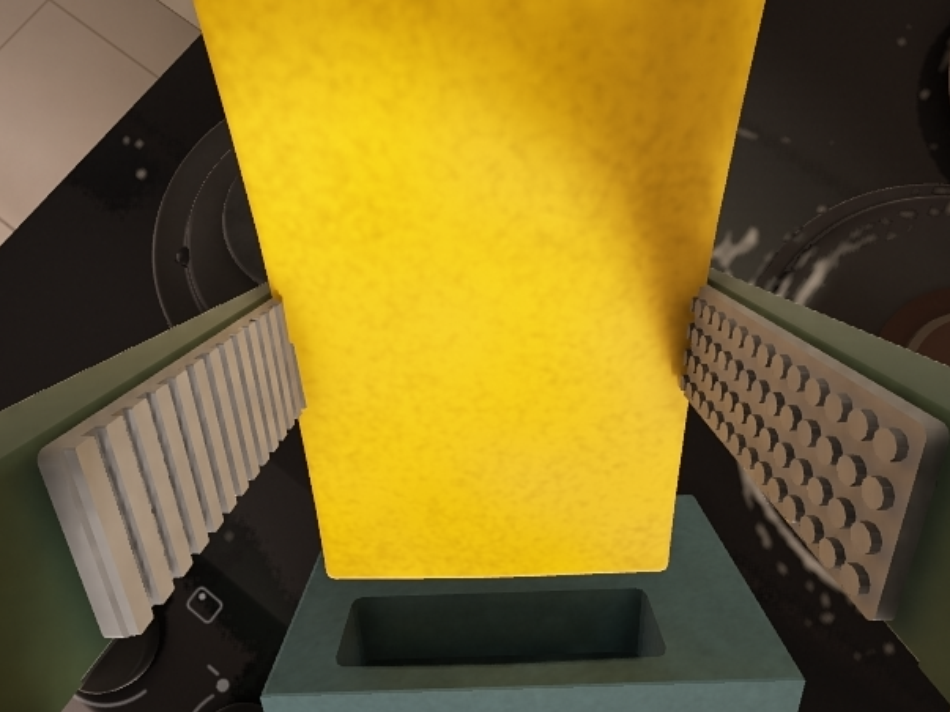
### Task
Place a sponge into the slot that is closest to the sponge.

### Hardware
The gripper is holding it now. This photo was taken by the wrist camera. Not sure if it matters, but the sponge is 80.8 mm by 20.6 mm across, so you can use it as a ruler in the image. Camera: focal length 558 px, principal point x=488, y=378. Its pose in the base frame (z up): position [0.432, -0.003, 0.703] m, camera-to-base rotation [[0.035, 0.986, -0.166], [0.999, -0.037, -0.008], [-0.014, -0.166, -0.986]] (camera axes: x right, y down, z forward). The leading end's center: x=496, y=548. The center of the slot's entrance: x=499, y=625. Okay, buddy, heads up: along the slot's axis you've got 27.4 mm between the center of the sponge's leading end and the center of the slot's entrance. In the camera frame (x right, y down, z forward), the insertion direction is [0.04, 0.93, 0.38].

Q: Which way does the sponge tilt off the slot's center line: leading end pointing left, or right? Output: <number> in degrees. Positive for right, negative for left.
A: 0
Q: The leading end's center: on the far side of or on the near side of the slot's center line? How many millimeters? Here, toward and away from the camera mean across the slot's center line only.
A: Near side, 2.0 mm
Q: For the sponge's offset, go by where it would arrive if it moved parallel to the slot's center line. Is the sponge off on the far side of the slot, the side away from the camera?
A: No
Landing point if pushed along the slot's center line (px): x=499, y=631
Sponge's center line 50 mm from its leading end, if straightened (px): x=488, y=360
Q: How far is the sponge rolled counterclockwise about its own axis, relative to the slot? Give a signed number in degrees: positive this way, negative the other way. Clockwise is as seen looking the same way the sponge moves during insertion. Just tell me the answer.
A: 0
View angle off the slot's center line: 44°
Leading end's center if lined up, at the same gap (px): x=496, y=543
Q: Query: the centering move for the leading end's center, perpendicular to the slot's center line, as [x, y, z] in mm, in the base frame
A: [-1.0, 0.1, -1.7]
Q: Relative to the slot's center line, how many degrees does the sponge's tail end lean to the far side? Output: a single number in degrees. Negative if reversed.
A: -6
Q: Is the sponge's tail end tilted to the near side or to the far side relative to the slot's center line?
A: Near side
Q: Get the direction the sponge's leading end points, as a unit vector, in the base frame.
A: [0.79, -0.01, -0.61]
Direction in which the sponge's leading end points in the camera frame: [0.03, 0.88, 0.47]
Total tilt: 6°
